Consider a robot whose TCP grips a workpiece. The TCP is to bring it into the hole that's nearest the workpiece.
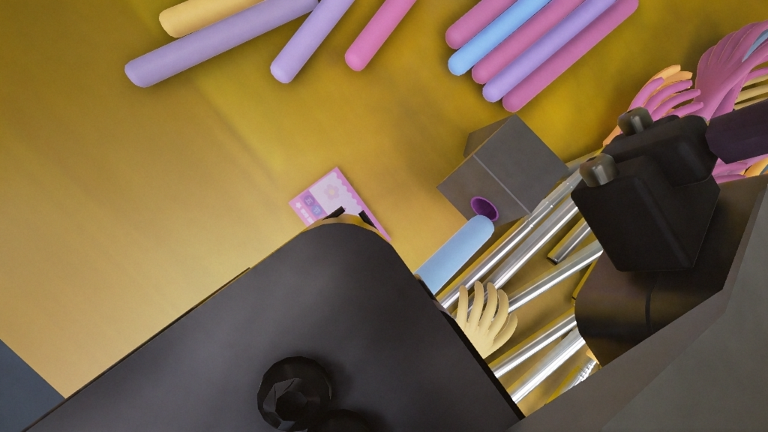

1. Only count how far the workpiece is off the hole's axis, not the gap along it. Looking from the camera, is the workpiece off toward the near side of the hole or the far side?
Far side

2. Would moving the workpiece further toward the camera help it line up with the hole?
Yes

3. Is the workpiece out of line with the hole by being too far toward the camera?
No

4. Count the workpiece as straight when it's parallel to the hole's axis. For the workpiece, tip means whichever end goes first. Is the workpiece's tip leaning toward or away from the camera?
It's leaning away from the camera.

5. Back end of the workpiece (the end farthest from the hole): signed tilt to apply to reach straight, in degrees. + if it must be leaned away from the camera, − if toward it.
5°

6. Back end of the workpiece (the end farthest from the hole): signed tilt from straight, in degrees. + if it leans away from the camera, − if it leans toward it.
-5°

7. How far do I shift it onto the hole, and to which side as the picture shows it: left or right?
4.9 mm to the left

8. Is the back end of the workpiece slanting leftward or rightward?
It slants leftward.

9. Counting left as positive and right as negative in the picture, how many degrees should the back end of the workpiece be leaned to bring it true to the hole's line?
-3°

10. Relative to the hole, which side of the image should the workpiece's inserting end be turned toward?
Left
